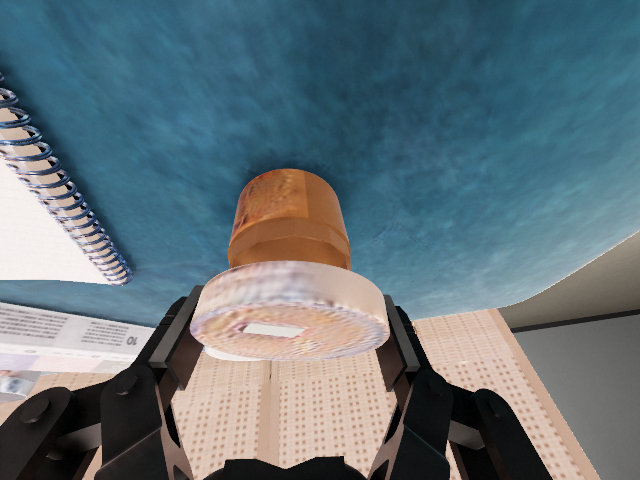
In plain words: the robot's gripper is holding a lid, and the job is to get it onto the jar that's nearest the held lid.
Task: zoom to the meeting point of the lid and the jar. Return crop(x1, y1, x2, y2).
crop(130, 90, 410, 370)
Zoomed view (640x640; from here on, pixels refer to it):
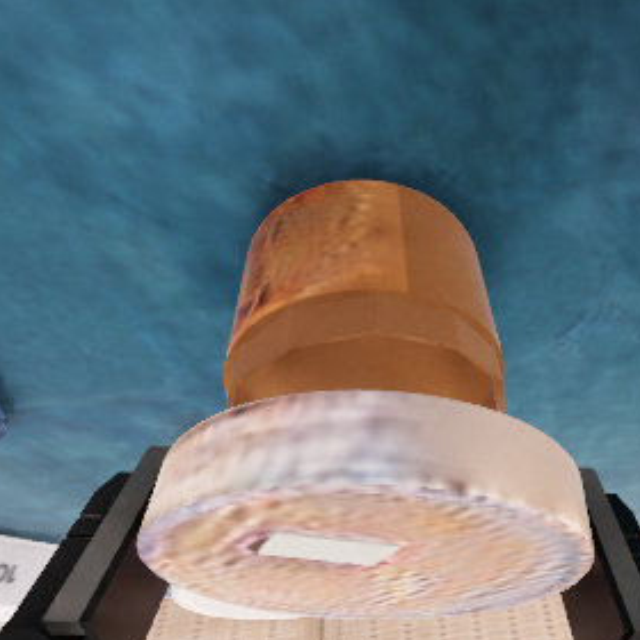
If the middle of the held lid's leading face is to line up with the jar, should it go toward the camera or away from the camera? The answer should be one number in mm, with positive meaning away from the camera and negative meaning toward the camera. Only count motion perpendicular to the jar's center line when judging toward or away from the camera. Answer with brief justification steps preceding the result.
Leading end at (378, 500), jar at (371, 424)
Gap along the axis ≈ 28.8 mm
Pushed straight on, it lands at (374, 390)
Its miss has a component of 34.1 px toward the camera
Scale that way ≈ 2.12 px/mm
Offset = 34.1 / 2.12 = 16.1 mm
Final answer: +16.1
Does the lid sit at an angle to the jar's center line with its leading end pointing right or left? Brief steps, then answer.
Leading end at (378, 500)
10 mm back along its center line: (375, 549)
If it were straight, that would be at (380, 549)
The difference has a component of 5.2 px left
At about 5.07 px/mm, that's 5.2 / 5.07 = 1.0 mm
Its rear end leans asin(1.0 / 10) = 6° that way, so its leading end points right
Final answer: right
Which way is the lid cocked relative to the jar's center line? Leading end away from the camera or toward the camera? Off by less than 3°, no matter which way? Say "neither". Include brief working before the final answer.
Leading end at (378, 500)
10 mm back along its center line: (375, 549)
If it were straight, that would be at (380, 549)
The difference has a component of 0.3 px away from the camera
At about 1.71 px/mm, that's 0.3 / 1.71 = 0.2 mm
Its rear end leans asin(0.2 / 10) = 1° that way, so its leading end points toward the camera
Final answer: neither
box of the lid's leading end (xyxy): [166, 387, 580, 560]
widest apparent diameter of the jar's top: 282 px
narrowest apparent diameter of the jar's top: 154 px
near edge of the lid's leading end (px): (375, 387)
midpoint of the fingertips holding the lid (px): (380, 467)
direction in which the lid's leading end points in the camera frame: [-0.01, -0.76, 0.65]
